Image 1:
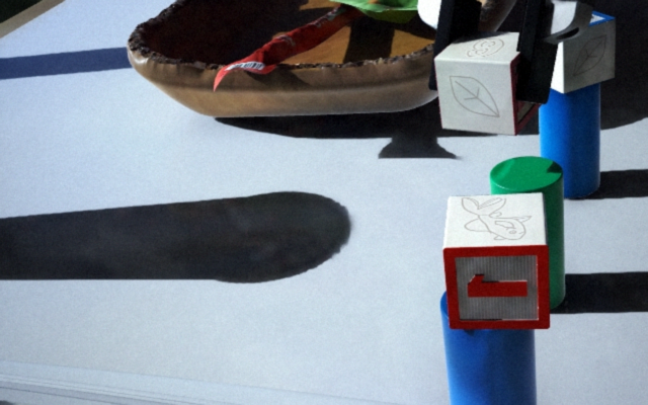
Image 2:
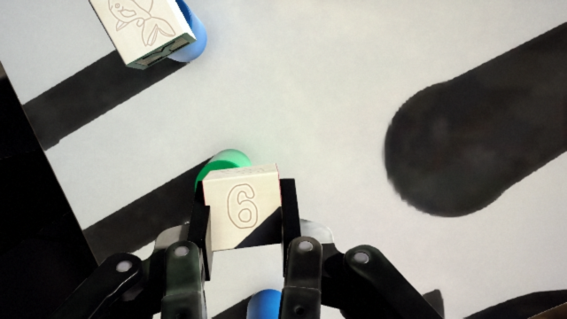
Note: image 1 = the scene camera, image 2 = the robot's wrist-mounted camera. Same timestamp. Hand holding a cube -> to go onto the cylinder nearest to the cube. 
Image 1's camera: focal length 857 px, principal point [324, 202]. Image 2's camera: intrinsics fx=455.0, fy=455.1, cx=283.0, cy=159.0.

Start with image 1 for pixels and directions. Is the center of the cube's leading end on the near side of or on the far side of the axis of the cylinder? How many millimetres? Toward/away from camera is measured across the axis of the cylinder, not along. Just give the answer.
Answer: Far side, 6.4 mm

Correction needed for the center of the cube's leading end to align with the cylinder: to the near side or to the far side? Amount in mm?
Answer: Near side, 6.4 mm

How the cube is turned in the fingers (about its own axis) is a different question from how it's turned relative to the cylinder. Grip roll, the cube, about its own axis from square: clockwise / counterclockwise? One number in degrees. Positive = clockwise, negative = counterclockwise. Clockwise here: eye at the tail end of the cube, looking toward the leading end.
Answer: -5

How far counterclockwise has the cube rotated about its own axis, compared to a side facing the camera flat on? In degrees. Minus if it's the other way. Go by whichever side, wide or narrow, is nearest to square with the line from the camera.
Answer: -24

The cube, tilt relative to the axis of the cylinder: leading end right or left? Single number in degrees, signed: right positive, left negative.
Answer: 1
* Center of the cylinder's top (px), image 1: [526, 172]
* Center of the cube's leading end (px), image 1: [492, 116]
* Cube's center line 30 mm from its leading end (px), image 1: [487, 45]
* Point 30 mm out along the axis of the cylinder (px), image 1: [524, 103]
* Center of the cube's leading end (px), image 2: [246, 198]
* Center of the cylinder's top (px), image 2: [221, 188]
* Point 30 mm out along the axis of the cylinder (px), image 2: [215, 202]
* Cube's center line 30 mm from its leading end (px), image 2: [244, 212]
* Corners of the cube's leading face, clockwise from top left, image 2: [209, 170], [276, 162], [283, 224], [217, 232]
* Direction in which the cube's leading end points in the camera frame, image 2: [-0.05, -0.11, 0.99]
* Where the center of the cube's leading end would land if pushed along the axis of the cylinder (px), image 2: [248, 188]
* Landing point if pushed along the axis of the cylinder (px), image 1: [495, 166]

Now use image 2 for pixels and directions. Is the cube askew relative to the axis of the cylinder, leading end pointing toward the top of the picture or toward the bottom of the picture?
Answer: Down
